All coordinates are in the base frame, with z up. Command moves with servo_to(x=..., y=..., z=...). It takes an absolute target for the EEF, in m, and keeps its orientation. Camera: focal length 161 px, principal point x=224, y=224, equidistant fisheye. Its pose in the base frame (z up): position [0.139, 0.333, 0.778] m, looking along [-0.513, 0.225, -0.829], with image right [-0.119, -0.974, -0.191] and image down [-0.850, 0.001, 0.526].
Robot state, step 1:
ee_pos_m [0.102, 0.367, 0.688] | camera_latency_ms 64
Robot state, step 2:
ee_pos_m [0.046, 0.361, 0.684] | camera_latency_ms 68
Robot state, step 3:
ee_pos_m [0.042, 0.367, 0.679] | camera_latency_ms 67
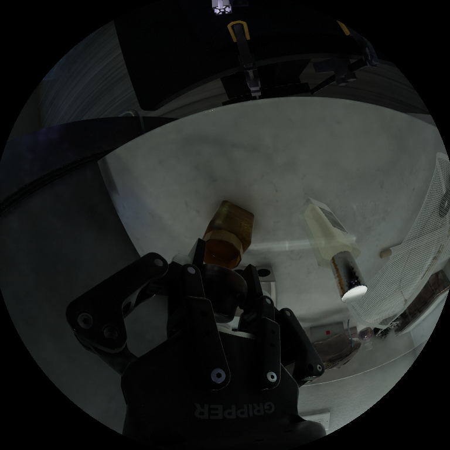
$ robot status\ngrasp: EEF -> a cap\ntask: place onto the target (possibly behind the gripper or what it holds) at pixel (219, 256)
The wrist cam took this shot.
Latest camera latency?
67 ms

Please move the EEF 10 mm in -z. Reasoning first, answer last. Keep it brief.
Now at [0.042, 0.367, 0.679]
Move by [0.000, 0.000, -0.010]
x: 0.042 + 0.000 = 0.042
y: 0.367 + 0.000 = 0.367
z: 0.679 - 0.010 = 0.669
Final answer: servo_to(x=0.042, y=0.367, z=0.669)
